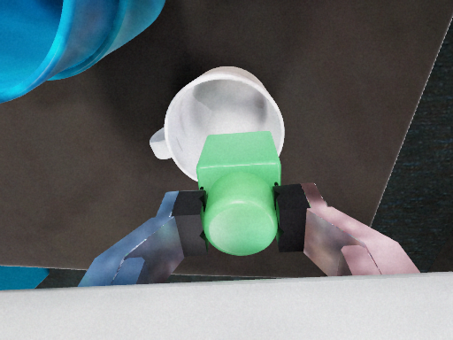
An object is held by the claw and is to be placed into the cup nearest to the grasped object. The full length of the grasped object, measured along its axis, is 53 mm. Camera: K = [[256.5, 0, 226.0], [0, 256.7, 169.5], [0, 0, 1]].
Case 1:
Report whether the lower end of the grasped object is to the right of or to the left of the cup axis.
Right
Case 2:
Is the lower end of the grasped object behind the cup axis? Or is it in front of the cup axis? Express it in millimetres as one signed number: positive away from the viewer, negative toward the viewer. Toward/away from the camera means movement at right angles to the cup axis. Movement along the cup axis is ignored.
8
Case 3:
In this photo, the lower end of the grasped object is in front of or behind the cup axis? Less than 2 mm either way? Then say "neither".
Behind
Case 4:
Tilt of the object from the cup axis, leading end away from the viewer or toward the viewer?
Away
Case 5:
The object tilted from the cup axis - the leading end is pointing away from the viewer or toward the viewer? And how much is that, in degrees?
Away, 5°
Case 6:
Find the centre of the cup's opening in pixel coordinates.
[222, 138]
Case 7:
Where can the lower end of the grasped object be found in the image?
[240, 161]
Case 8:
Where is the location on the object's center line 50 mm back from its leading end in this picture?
[239, 225]
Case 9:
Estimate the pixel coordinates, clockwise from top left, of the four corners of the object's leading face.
[206, 134], [271, 129], [272, 186], [213, 189]
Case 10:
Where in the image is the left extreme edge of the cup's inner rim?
[166, 133]
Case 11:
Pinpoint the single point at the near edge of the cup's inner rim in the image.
[226, 79]
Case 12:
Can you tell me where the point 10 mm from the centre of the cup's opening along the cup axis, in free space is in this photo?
[221, 147]
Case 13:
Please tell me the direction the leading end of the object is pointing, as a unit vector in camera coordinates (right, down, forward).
[0.05, -0.46, 0.88]
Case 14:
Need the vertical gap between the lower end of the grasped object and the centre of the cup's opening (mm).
8 mm
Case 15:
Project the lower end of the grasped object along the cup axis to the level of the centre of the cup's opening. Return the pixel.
[240, 153]
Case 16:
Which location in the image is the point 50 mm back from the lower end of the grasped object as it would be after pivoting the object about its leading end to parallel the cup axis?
[238, 234]
